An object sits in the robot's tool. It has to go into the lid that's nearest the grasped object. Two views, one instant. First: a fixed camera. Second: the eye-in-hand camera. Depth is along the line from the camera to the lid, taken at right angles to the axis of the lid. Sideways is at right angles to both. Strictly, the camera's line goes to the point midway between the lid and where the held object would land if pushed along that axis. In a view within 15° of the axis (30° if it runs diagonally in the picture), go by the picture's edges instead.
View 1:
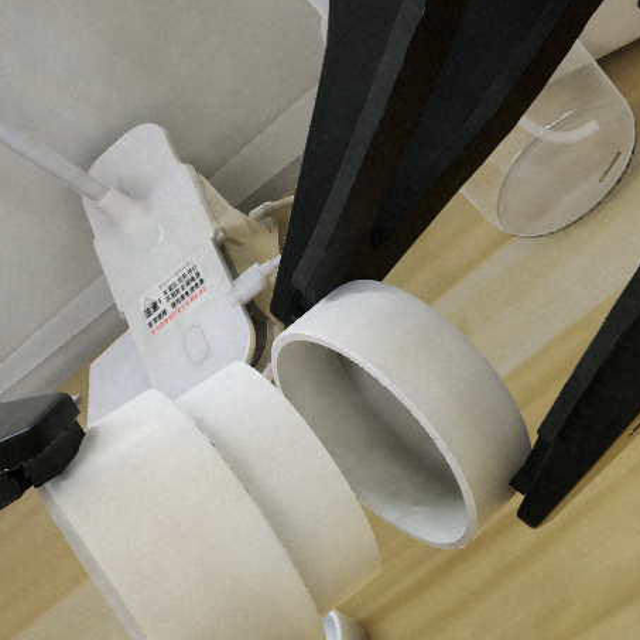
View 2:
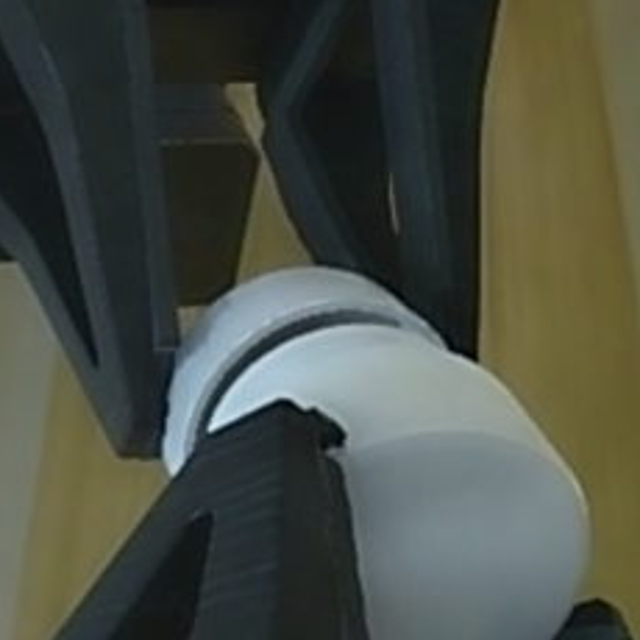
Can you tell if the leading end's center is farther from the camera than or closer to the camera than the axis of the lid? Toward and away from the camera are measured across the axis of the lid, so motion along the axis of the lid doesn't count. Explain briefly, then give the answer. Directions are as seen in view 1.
View 1: leading end at [302, 468], lid at [367, 443]
View 2: leading end at [344, 451], lid at [327, 439]
Let g be the gap along the axis, d the offset away from view 1's camera, and s the offset downward in view 1
s ≈ -3.1 mm
In view 1 it looks 7.2 mm out along the axis: 0.93 g + 0.36 d = 7.2
In view 2 it looks 0.5 mm across the axis (right is positive): -0.84 d + 0.54 s = 0.5
Solving: g = 8.7 mm, d = -2.6 mm
Final answer: closer

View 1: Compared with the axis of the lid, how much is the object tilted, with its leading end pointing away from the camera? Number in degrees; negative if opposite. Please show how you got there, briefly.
If it were straight, the object would be seen about 72° from end-on
It's seen about 78° from end-on
Its back end leans 78 - 72 = 6° farther from the camera, so its leading end points closer to the camera
Final answer: -6

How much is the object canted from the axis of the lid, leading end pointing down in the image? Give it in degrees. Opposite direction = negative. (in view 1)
+7

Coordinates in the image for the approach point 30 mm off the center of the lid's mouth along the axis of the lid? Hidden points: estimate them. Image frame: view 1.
[171, 630]

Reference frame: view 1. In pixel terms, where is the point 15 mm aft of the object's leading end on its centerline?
[188, 550]

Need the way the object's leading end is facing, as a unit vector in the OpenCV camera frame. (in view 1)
[0.75, -0.49, 0.43]

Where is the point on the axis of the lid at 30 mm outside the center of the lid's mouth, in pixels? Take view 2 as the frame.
[456, 589]

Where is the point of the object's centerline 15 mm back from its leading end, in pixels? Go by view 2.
[384, 537]

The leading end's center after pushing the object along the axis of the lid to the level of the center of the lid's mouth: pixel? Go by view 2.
[312, 414]

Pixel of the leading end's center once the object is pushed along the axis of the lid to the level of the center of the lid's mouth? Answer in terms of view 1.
[356, 419]
